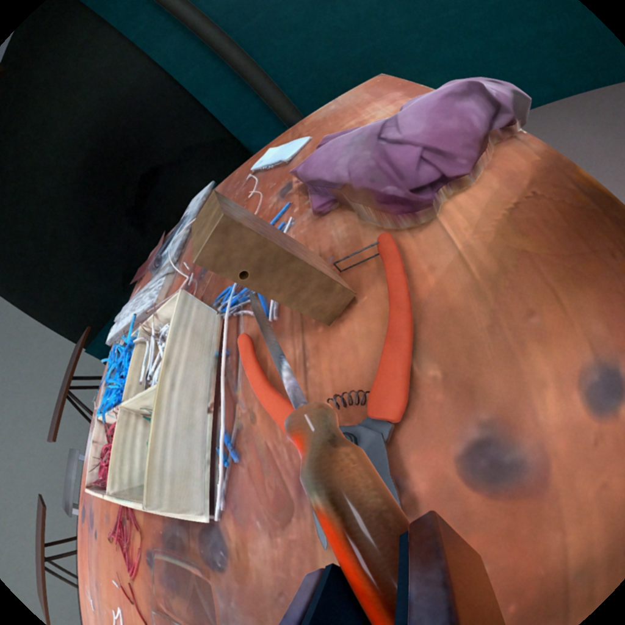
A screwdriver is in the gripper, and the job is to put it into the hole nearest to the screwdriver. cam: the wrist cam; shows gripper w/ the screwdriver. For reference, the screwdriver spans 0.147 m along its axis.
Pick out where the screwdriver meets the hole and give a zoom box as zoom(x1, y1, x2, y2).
zoom(200, 250, 300, 350)
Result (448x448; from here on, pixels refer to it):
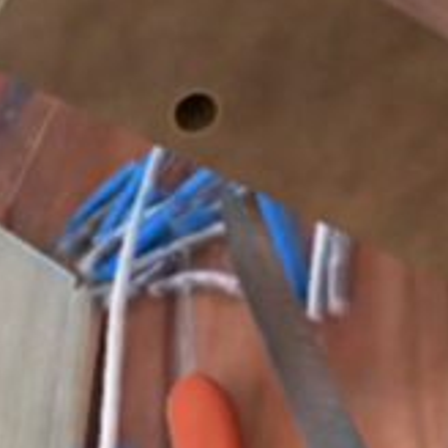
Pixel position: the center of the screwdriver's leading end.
(231, 202)
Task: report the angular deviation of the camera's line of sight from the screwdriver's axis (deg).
33.1°
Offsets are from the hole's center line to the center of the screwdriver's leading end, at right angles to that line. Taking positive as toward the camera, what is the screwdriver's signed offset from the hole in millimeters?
+2 mm
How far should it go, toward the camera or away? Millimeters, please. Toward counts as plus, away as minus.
-2 mm
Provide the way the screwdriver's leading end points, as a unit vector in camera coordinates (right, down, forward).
[-0.39, -0.55, 0.74]
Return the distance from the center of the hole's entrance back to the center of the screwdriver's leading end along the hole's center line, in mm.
22 mm
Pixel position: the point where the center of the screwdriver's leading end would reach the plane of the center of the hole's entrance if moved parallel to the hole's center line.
(190, 101)
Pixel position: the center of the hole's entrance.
(195, 112)
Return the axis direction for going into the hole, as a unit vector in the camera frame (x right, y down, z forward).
[-0.38, -0.56, 0.73]
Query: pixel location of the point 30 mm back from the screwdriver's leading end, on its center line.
(312, 387)
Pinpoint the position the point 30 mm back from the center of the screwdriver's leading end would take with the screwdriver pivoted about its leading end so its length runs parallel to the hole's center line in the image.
(309, 392)
